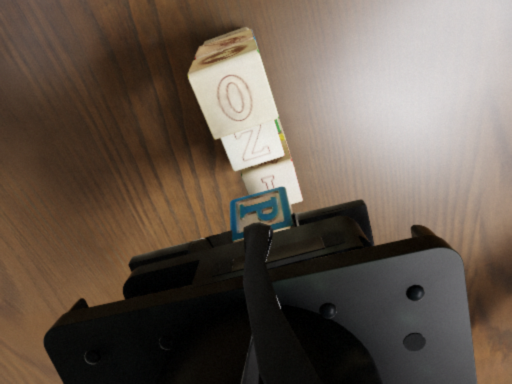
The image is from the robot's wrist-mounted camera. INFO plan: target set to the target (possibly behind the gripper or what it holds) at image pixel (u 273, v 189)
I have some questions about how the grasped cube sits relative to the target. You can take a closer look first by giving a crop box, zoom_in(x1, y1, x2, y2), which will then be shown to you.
zoom_in(190, 100, 350, 260)
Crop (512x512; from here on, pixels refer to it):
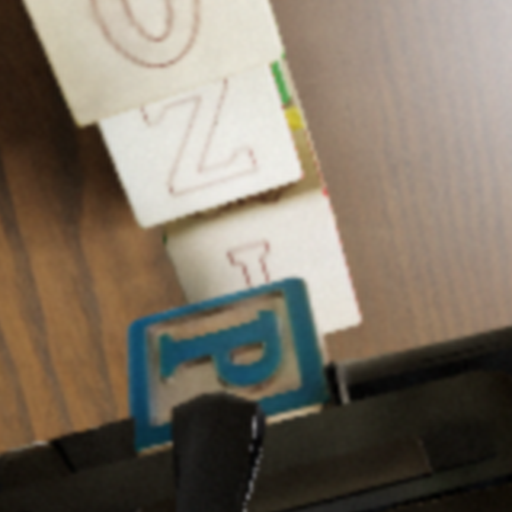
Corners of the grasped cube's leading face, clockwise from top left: (126, 319), (302, 271), (342, 399), (181, 441)
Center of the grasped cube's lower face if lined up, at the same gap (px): (277, 345)
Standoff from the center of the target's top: 19.7 mm
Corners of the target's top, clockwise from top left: (161, 240), (327, 192), (364, 326), (208, 369)
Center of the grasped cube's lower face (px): (238, 361)
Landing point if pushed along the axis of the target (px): (230, 299)
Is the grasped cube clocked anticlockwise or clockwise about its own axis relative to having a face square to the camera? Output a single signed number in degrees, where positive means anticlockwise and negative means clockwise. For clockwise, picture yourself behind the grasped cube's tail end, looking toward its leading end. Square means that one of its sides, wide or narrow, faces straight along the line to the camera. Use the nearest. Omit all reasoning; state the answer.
10
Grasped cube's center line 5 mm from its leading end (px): (241, 381)
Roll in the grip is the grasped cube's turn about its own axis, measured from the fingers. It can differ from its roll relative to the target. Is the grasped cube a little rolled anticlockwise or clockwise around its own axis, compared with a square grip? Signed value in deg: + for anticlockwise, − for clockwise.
2
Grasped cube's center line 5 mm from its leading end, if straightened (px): (241, 378)
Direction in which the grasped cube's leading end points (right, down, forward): [-0.07, -0.63, 0.77]
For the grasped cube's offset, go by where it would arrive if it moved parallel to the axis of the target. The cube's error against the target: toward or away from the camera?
Away
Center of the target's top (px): (265, 284)
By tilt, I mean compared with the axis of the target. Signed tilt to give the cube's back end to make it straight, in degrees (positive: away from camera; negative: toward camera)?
-8°
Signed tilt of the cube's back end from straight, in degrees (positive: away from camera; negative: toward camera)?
+8°
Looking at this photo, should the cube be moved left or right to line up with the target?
It should be moved right.
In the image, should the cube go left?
No
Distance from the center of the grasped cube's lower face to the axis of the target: 7.0 mm
